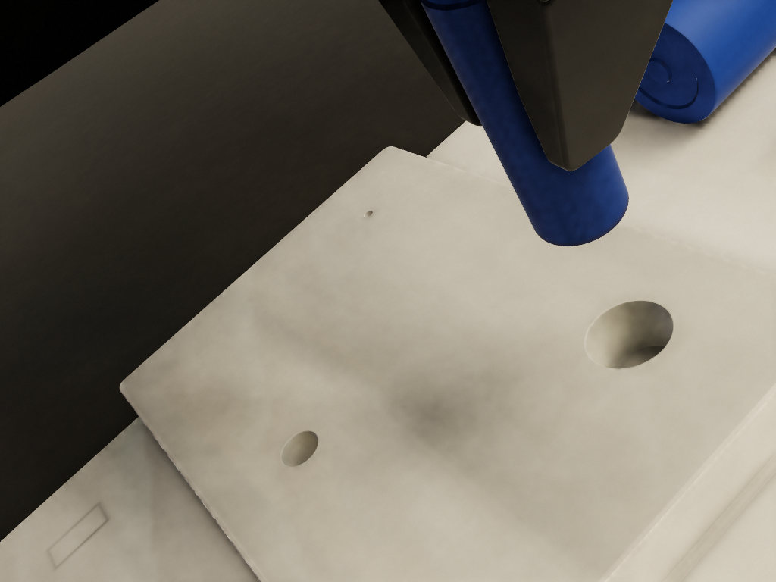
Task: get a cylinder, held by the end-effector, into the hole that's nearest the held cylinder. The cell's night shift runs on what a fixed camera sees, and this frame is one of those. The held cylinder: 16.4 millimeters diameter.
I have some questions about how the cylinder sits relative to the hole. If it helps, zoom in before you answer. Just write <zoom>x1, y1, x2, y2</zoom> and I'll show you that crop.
<zoom>390, 120, 750, 480</zoom>
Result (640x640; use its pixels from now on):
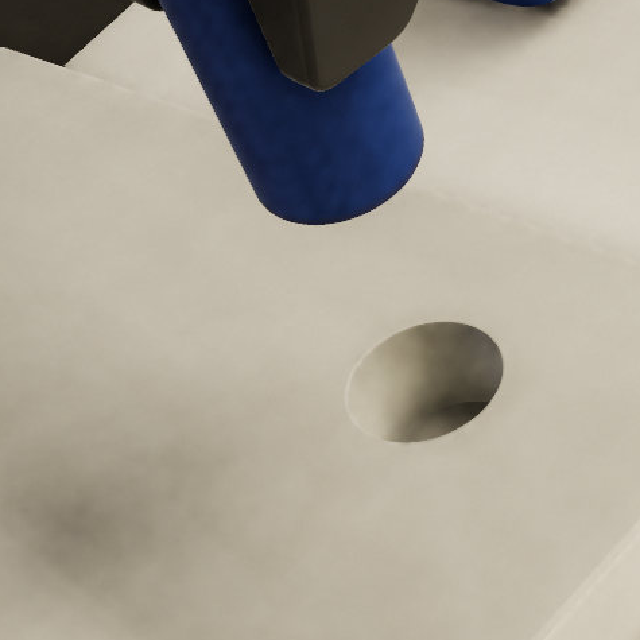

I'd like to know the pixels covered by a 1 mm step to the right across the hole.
9.6

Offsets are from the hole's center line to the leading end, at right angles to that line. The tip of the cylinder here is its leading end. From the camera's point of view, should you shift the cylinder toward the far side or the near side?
The far side

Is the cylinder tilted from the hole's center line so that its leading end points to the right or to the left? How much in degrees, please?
1.1 degrees left

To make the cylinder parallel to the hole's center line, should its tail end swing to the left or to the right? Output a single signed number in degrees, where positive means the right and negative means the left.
-1.1

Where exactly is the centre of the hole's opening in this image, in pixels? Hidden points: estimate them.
(422, 379)

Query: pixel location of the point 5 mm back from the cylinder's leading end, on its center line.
(322, 124)

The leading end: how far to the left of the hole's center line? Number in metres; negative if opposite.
-0.0017

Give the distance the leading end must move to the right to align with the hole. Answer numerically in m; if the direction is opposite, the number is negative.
-0.0017

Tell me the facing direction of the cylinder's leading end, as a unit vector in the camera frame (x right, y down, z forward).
[0.43, 0.58, 0.69]

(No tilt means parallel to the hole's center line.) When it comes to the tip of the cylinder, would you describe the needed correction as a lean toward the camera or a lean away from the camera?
Toward

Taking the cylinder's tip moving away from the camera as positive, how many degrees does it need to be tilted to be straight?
-9.1°

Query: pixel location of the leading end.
(337, 159)

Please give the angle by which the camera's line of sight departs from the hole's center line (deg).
45.5

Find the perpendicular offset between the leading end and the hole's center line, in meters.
0.0031
